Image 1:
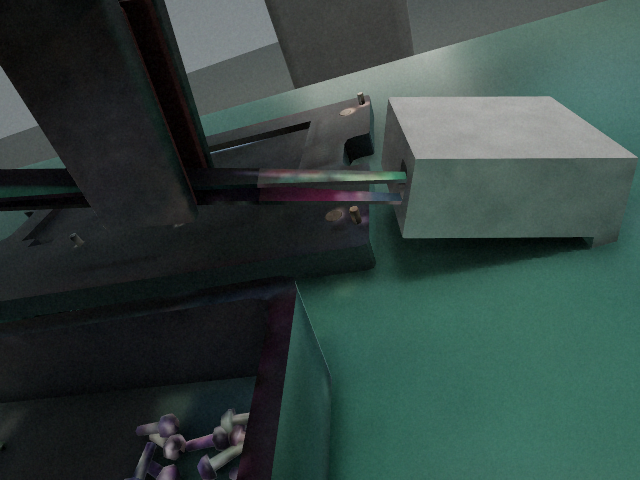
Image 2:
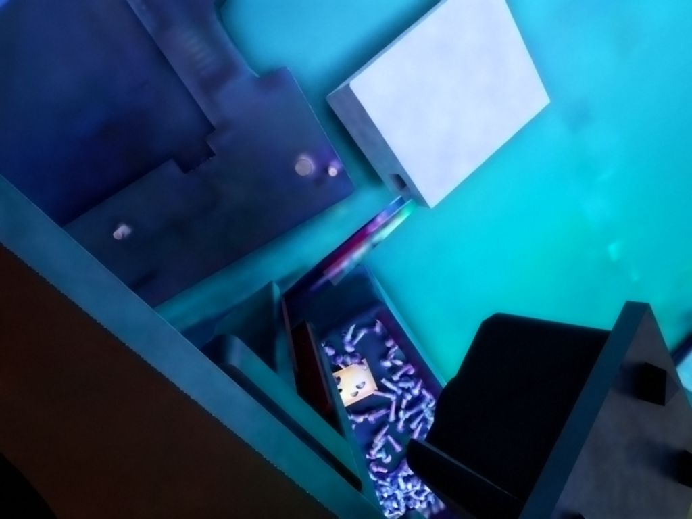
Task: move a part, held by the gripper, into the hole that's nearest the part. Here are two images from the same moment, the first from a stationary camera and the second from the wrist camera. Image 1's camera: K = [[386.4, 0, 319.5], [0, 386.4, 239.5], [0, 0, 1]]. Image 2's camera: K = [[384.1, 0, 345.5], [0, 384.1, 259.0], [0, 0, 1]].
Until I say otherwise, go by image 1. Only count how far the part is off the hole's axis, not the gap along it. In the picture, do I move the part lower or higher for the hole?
Move it higher in the picture.
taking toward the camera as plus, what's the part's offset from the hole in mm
+6 mm
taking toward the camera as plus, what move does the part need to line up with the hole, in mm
-6 mm
